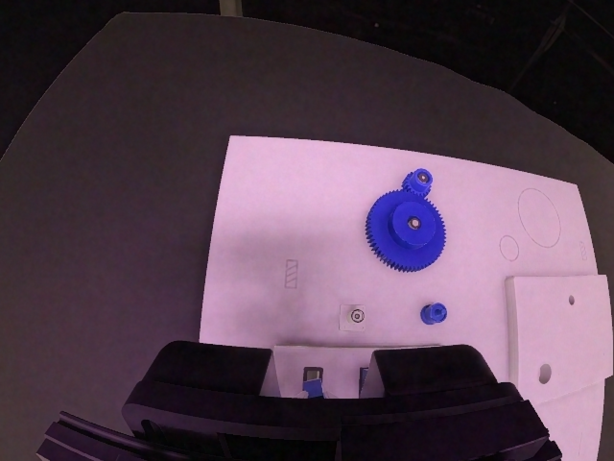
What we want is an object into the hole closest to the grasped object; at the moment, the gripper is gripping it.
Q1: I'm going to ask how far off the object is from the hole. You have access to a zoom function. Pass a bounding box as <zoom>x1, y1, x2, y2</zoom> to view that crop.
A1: <zoom>260, 340, 360, 440</zoom>
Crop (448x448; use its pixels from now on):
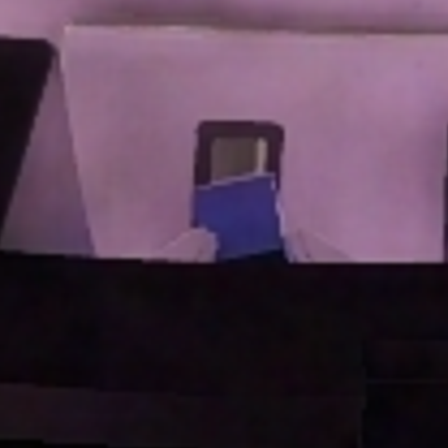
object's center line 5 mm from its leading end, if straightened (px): (254, 251)
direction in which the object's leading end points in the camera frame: [0.02, 0.30, 0.95]
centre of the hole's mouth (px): (236, 205)
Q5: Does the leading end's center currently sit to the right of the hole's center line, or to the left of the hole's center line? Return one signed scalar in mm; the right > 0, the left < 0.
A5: 0.2
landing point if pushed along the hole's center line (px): (237, 223)
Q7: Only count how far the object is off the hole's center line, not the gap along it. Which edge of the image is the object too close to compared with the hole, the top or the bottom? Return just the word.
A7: bottom
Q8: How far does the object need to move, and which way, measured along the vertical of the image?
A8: 2.6 mm toward the top
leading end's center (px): (250, 245)
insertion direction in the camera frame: [-0.07, 0.35, 0.93]
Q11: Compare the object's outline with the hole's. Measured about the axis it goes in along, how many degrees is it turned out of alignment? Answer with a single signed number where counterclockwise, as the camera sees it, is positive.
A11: +14.5 degrees
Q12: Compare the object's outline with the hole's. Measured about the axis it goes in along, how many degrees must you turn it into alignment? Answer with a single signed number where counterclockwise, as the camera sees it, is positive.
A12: -14.5 degrees
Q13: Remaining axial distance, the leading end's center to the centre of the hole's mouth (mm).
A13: Can't tell exactly from nearly end-on: about 13 to 33 mm. A side view would settle it.
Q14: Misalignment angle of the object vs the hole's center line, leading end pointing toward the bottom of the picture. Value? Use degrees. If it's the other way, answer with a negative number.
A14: -3.2
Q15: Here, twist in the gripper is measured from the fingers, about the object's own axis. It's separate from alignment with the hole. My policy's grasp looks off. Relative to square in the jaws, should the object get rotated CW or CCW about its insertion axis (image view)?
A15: CW
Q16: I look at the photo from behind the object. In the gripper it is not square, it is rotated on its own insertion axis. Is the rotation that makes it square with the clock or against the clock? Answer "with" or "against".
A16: with
